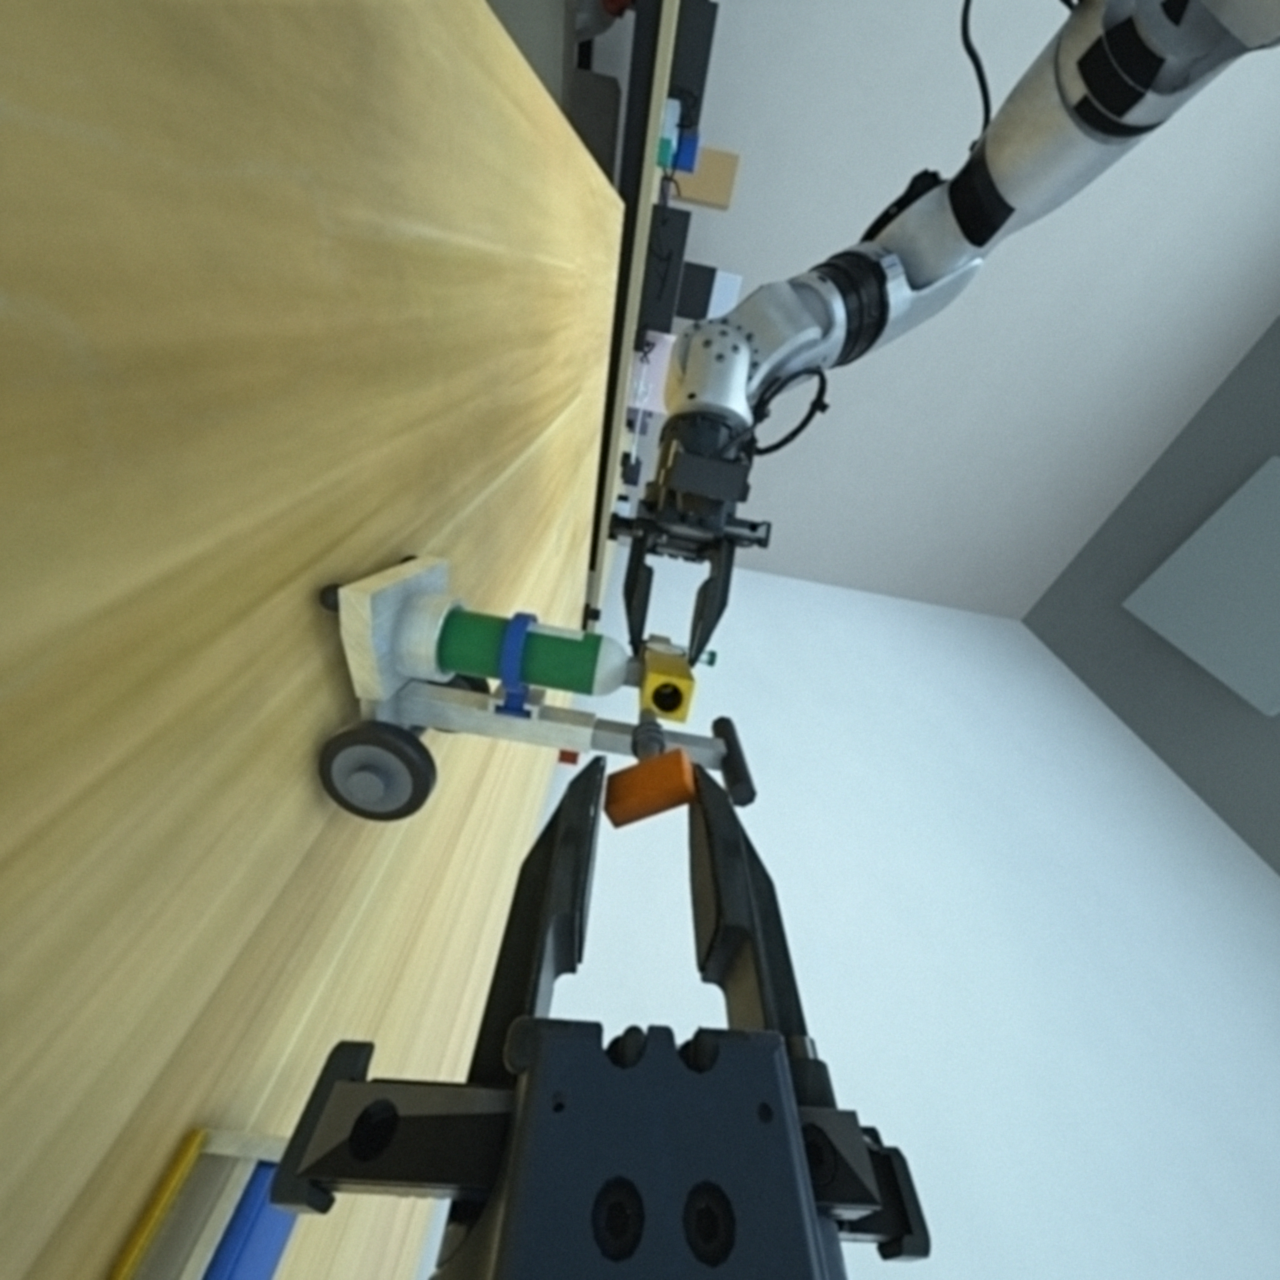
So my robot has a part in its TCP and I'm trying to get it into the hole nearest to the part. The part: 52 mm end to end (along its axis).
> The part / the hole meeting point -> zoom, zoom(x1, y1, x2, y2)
zoom(580, 630, 710, 760)
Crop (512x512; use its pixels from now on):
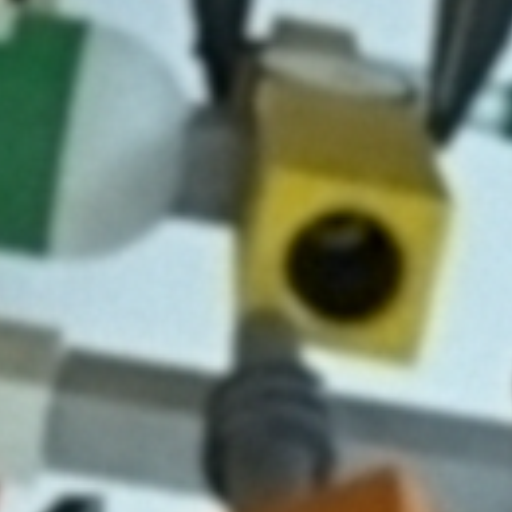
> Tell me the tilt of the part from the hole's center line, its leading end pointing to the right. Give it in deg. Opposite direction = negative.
1
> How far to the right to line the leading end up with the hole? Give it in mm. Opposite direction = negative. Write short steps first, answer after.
Leading end at (266, 314), hole at (344, 269)
Gap along the axis ≈ 13.5 mm
Pushed straight in, it lands at (265, 270)
Its miss has a component of 79.1 px to the left
Scale that way ≈ 9.49 px/mm
Offset = 79.1 / 9.49 = 8.3 mm
Answer: 8.3
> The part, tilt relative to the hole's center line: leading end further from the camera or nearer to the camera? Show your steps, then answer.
Leading end at (266, 314)
30 mm back along its center line: (269, 504)
If it were straight, that would be at (269, 443)
The difference has a component of 63.6 px further from the camera
At about 11.36 px/mm, that's 63.6 / 11.36 = 5.6 mm
Its back end leans asin(5.6 / 30) = 11° that way, so its leading end points nearer to the camera
Answer: Nearer
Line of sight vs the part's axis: 31°
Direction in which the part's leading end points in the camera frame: [0.01, -0.38, 0.93]
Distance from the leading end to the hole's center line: 8.4 mm
